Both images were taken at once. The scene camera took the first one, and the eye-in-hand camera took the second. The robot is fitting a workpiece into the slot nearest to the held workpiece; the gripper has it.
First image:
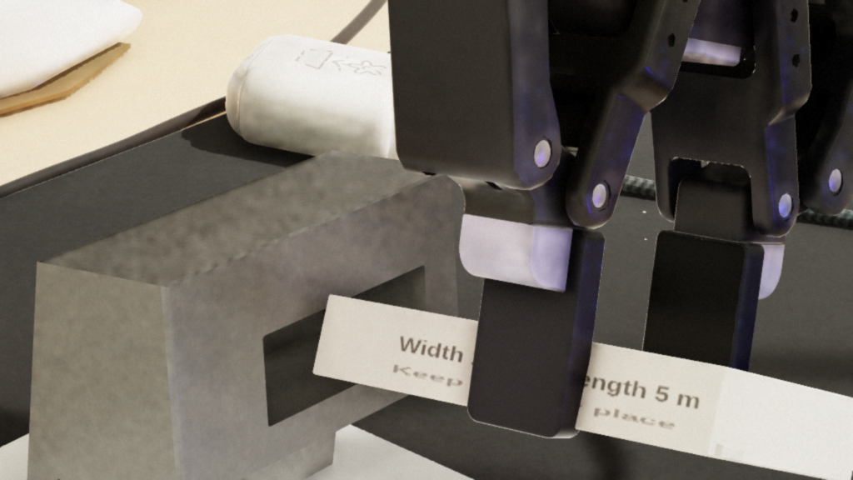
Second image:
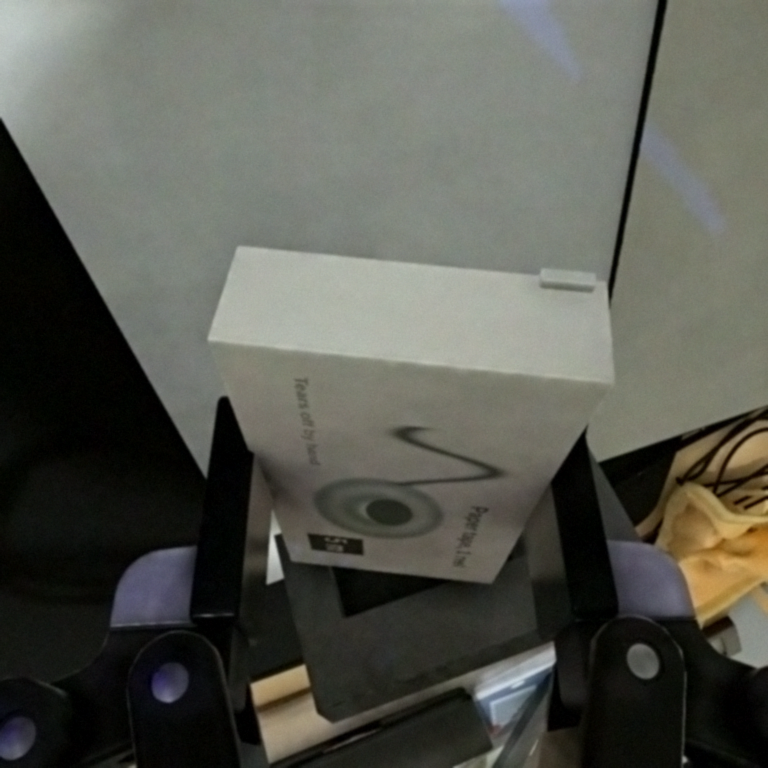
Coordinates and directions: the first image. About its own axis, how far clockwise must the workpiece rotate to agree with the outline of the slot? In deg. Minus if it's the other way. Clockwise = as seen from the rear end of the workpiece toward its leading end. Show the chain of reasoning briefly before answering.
Across its leading end, its midline runs from (390, 389) to (406, 312)
Matched to the slot, that would run from (401, 387) to (395, 313)
So it's rolled about 24° clockwise
Answer: -24
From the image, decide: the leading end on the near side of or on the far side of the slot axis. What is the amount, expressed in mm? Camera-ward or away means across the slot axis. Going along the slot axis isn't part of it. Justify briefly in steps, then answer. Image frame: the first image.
The first image: leading end at (398, 350), slot at (348, 343)
The second image: leading end at (394, 541), slot at (429, 549)
Let g be the gap along the axis, d the offset away from the first image's camera, and s the offset downward in the first image
s ≈ -0.5 mm
In the first image it looks 10.1 mm out along the axis: 0.8 g + 0.6 d = 10.1
In the second image it looks -8.7 mm across the axis (right is positive): -1.0 d + 0.02 s = -8.7
Solving: g = 6.1 mm, d = 8.7 mm
Answer: far side, 8.7 mm
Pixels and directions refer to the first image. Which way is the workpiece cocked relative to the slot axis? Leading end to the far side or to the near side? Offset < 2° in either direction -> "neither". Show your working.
If it were straight, the workpiece would be seen about 54° from end-on
It's seen about 50° from end-on
Its rear end leans 54 - 50 = 4° to the near side, so its leading end points to the far side
Answer: far side
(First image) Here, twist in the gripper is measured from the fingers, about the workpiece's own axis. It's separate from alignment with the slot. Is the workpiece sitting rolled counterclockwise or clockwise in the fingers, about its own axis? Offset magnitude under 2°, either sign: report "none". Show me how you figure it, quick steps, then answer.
Across its leading end, its midline runs from (390, 389) to (406, 312)
Square in the fingers, that would run from (393, 389) to (403, 311)
So it's rolled about 7° clockwise
Answer: clockwise
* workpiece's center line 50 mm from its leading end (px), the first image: (598, 389)
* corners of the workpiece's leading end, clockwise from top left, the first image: (327, 293), (480, 329), (465, 403), (311, 373)
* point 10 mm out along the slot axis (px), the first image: (388, 351)
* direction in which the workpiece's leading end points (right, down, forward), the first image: [-0.76, -0.12, 0.64]
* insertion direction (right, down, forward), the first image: [-0.80, -0.14, 0.59]
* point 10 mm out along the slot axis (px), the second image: (429, 537)
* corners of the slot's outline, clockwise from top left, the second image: (322, 548), (507, 486), (537, 550), (342, 619)
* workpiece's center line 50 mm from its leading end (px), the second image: (403, 456)
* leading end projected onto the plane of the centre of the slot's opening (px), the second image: (395, 548)
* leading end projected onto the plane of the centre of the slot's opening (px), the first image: (374, 345)
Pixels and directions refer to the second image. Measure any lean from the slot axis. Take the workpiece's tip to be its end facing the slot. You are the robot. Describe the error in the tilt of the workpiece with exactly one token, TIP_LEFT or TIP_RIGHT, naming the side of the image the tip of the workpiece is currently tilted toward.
TIP_LEFT
